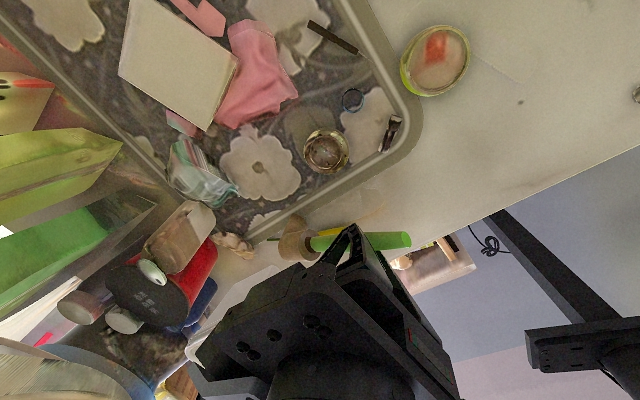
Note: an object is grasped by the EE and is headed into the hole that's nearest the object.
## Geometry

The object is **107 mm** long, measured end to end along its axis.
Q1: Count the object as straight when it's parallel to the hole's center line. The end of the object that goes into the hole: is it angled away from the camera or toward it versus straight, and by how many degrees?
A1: Away from the camera, 7°
